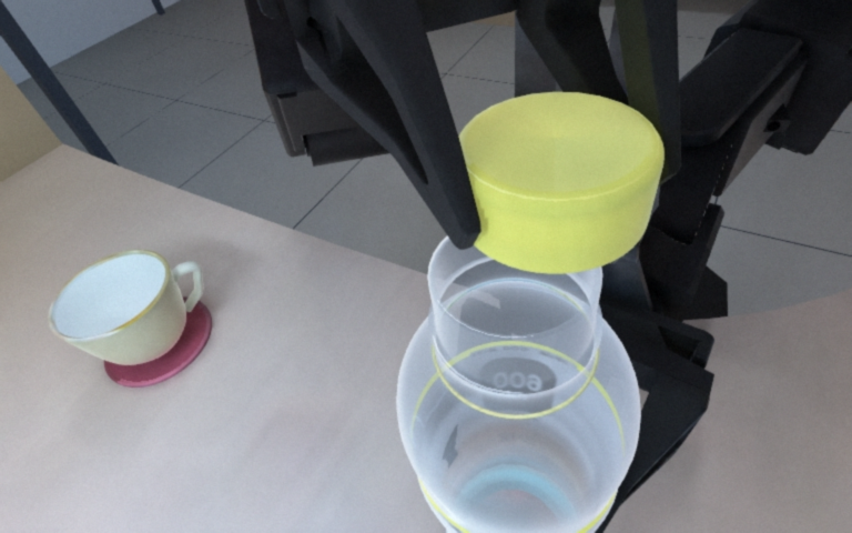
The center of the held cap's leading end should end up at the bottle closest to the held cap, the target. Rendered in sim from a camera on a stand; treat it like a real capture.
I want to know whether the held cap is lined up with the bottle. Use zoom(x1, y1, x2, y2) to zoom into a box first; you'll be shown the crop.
zoom(410, 30, 780, 400)
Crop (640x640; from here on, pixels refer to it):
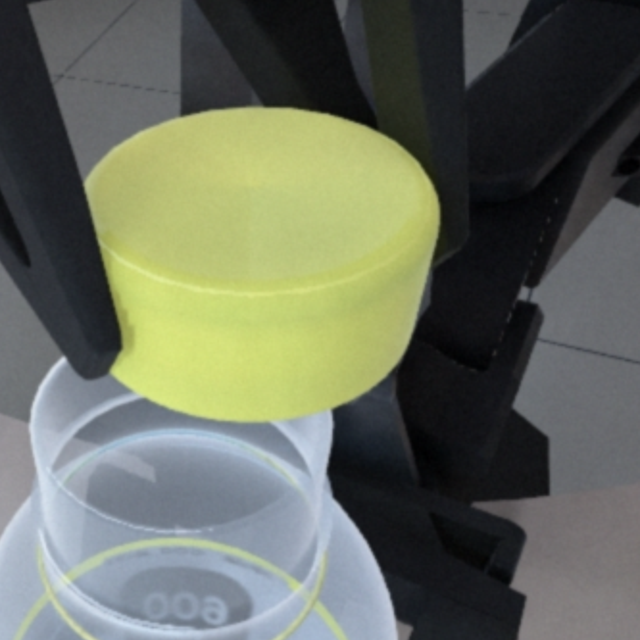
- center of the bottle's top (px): [176, 413]
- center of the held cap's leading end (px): [241, 308]
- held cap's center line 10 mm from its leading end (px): [245, 245]
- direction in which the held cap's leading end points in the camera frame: [0.12, 0.69, 0.71]
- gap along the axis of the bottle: 3.6 mm
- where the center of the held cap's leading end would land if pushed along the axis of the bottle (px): [239, 328]
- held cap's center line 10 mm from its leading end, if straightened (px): [245, 247]
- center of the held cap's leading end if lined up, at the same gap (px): [176, 393]
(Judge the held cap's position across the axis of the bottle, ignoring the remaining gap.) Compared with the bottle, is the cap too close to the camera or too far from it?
Too far
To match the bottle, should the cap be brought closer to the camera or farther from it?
Closer
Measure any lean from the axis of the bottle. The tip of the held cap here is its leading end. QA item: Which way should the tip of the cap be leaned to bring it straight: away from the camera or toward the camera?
The tip should be leaned 2° away from the camera.
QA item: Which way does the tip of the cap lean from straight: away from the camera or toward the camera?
The tip leans 2° toward the camera.
